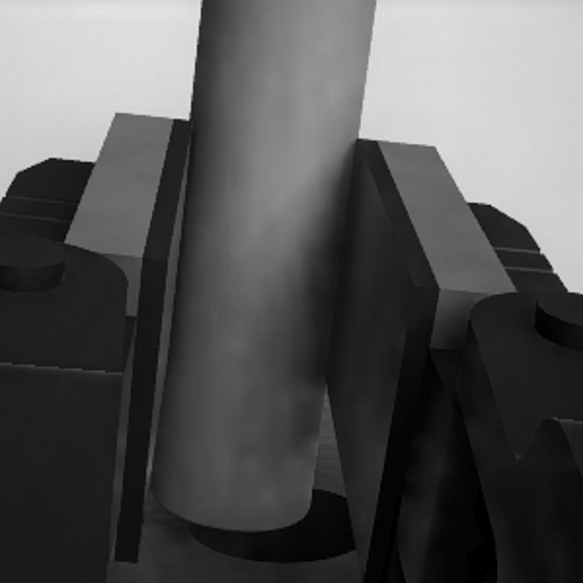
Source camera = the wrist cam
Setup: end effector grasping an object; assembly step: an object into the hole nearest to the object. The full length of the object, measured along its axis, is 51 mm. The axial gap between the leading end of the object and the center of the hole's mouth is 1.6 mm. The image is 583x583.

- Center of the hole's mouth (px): [280, 521]
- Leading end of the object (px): [229, 501]
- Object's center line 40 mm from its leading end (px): [279, 77]
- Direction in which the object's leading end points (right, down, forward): [-0.11, 0.97, 0.20]
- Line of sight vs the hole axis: 67°
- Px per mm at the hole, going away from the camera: 4.3
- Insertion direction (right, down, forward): [0.01, 0.98, 0.19]
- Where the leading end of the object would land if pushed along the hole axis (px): [229, 518]

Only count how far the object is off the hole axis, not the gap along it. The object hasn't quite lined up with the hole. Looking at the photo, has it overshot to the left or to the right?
It has overshot to the left.

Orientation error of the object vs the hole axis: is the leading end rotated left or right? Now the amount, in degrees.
Left, 7°

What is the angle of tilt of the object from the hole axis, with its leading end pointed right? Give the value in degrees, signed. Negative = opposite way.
-7

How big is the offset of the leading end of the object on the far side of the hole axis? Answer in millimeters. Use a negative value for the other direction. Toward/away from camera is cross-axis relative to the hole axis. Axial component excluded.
+0.6
